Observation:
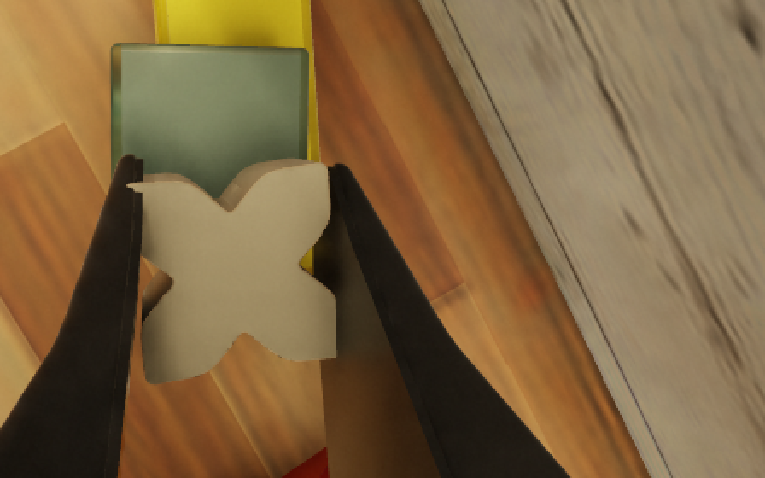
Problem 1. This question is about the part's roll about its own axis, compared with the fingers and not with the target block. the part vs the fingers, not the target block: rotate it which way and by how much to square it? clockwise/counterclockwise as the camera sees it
clockwise, 9°
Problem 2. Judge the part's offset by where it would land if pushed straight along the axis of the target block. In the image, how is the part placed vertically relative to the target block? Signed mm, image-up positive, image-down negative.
-15 mm
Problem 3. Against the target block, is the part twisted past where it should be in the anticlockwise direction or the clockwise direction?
anticlockwise
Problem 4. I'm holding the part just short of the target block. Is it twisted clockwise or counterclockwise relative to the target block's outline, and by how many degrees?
Counterclockwise, 7 degrees.
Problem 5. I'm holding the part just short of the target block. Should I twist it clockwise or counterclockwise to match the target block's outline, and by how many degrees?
Clockwise, 7 degrees.
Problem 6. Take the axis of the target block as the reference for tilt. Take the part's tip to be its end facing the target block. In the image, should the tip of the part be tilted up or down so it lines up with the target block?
up
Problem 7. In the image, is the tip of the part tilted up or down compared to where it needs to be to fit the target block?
down
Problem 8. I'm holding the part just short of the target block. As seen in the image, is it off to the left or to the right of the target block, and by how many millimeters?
To the right, 1 mm
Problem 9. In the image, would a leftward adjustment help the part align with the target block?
Yes
